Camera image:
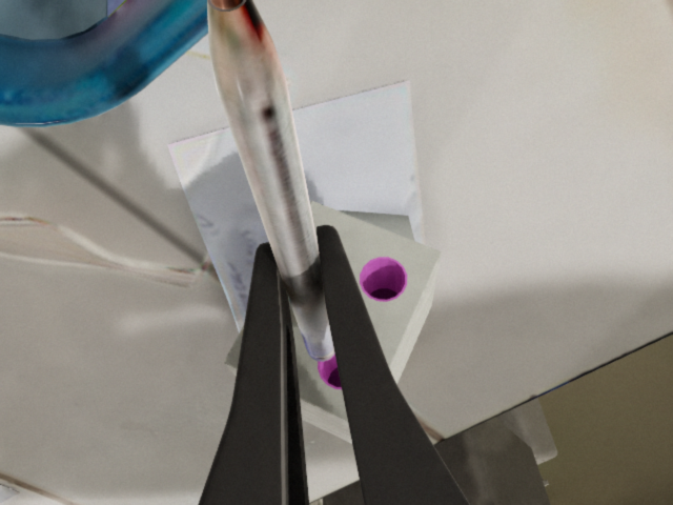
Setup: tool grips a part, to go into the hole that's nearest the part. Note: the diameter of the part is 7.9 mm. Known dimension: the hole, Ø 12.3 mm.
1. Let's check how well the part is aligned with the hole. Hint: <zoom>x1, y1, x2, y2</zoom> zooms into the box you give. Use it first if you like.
<zoom>270, 290, 400, 420</zoom>
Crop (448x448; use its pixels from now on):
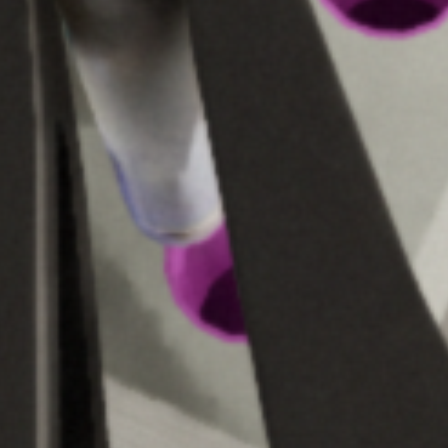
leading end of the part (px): (178, 195)
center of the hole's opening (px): (250, 257)
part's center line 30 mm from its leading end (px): (142, 61)
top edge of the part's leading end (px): (178, 145)
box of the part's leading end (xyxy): [126, 145, 230, 247]
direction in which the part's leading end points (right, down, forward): [0.06, 0.41, 0.91]
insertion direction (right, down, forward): [0.07, 0.39, 0.92]
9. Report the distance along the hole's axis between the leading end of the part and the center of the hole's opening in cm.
Unclear from nearly end-on: probably 0.00 to 1.60 cm. A look from the side would settle it.
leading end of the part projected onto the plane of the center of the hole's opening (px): (190, 231)
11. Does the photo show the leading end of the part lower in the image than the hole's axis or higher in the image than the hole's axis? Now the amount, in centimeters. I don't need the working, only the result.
higher, 0.22 cm
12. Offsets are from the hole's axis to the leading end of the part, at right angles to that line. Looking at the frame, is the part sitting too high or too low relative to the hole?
Too high
